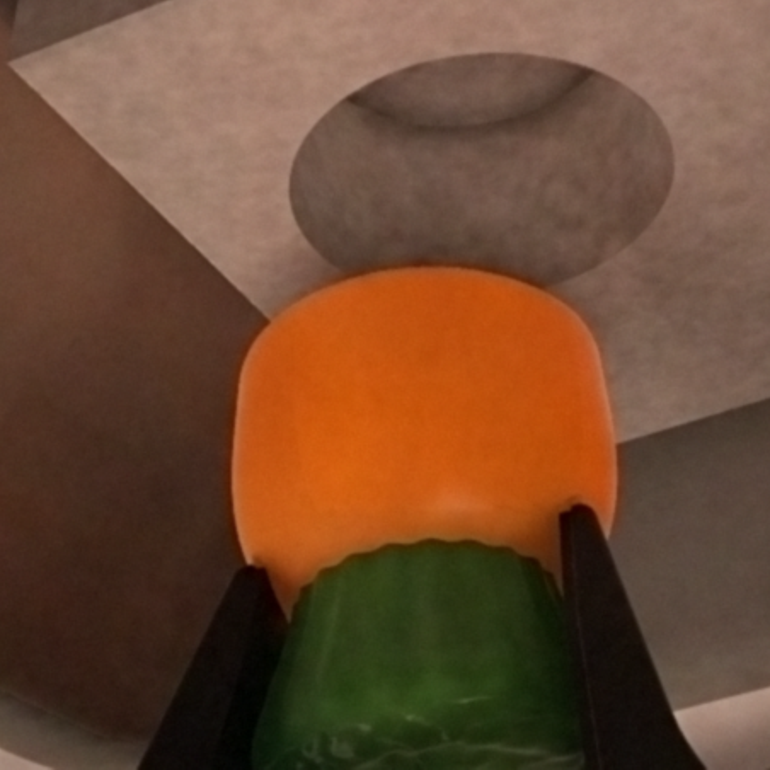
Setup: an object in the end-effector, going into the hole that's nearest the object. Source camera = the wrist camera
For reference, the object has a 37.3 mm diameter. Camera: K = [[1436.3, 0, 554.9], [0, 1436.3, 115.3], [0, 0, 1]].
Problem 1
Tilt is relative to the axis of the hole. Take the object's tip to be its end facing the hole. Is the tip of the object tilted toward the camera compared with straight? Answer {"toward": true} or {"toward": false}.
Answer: {"toward": false}
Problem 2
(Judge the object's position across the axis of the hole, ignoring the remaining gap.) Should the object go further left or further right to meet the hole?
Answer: right
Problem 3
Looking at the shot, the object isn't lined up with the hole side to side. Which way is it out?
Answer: Left
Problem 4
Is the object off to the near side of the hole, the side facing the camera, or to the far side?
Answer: far
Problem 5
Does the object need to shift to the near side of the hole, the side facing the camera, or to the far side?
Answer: near
